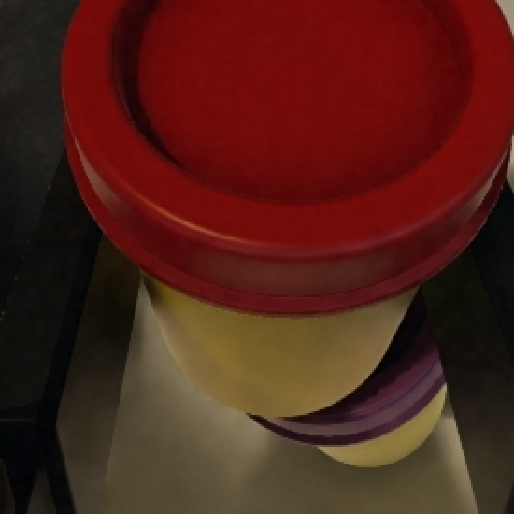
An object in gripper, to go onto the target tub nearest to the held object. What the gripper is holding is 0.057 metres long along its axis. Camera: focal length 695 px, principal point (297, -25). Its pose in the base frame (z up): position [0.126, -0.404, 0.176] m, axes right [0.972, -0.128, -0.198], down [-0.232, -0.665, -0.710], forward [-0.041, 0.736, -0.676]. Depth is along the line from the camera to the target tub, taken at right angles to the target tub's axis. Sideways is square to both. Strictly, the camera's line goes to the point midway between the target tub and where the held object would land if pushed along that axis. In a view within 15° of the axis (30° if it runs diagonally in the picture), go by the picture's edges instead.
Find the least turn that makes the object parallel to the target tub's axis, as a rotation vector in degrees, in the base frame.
[-3, -14, 0]
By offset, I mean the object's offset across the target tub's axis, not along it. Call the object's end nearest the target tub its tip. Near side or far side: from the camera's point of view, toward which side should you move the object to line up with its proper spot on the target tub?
Far side
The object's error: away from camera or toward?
Toward the camera.
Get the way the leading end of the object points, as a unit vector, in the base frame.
[-0.24, 0.05, -0.97]
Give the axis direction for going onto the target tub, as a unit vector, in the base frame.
[0.00, 0.00, -1.00]
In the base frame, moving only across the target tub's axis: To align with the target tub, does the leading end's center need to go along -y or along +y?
+y
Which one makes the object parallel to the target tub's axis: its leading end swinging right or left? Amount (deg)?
right, 12 degrees
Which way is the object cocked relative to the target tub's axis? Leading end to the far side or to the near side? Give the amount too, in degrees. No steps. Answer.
far side, 7 degrees
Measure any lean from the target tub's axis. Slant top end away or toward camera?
away
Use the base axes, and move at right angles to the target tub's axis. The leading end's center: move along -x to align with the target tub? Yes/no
no
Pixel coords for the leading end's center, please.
(278, 281)
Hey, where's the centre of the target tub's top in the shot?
(323, 267)
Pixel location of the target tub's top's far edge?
(272, 163)
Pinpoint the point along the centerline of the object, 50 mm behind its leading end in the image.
(291, 78)
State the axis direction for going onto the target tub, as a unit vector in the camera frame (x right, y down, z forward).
[0.20, 0.71, 0.68]
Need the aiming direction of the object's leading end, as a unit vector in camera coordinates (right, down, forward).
[-0.04, 0.71, 0.70]
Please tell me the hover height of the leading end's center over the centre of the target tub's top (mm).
16.0 mm
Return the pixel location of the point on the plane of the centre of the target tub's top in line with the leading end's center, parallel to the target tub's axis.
(299, 321)
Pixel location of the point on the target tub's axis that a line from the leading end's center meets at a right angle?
(305, 223)
